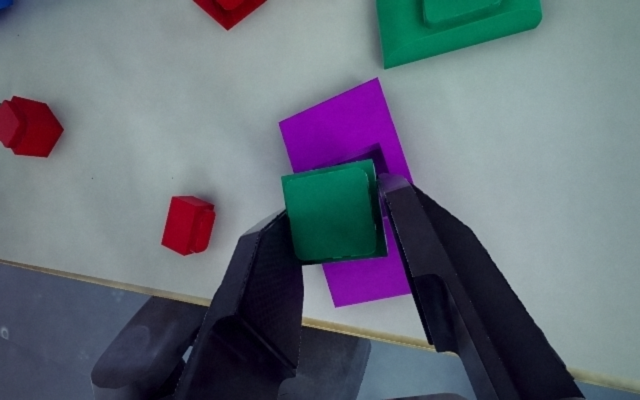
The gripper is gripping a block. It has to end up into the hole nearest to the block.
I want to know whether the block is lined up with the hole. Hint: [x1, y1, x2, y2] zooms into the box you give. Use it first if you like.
[250, 100, 460, 310]
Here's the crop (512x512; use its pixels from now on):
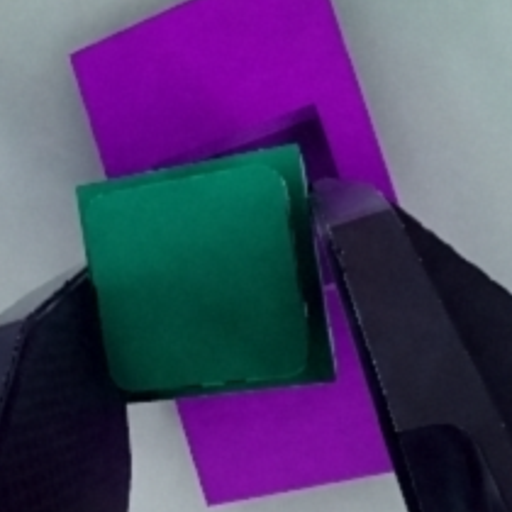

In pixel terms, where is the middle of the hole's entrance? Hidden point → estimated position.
[256, 218]

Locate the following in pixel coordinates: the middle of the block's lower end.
[221, 272]

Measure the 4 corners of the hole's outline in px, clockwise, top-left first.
[150, 164], [314, 102], [372, 277], [201, 326]

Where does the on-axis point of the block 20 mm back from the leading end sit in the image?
[197, 280]

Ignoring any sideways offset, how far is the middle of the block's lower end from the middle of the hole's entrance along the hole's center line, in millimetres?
Can't tell exactly from nearly end-on: about 11 to 23 mm. A side view would settle it.

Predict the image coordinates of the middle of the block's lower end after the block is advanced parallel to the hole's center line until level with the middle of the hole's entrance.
[239, 266]

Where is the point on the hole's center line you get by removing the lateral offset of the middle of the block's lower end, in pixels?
[240, 218]

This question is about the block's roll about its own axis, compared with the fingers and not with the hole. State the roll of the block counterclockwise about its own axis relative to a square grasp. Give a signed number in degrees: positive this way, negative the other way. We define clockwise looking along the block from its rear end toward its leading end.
-8

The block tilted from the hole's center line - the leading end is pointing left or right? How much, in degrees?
left, 4°

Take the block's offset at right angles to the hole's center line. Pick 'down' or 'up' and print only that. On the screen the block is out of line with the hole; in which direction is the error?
down

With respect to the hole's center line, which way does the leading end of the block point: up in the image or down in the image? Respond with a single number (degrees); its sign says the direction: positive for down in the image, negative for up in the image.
1

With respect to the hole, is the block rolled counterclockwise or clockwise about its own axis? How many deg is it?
clockwise, 8°

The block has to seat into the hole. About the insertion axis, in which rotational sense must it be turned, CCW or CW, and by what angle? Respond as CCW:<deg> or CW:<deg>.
CCW:8
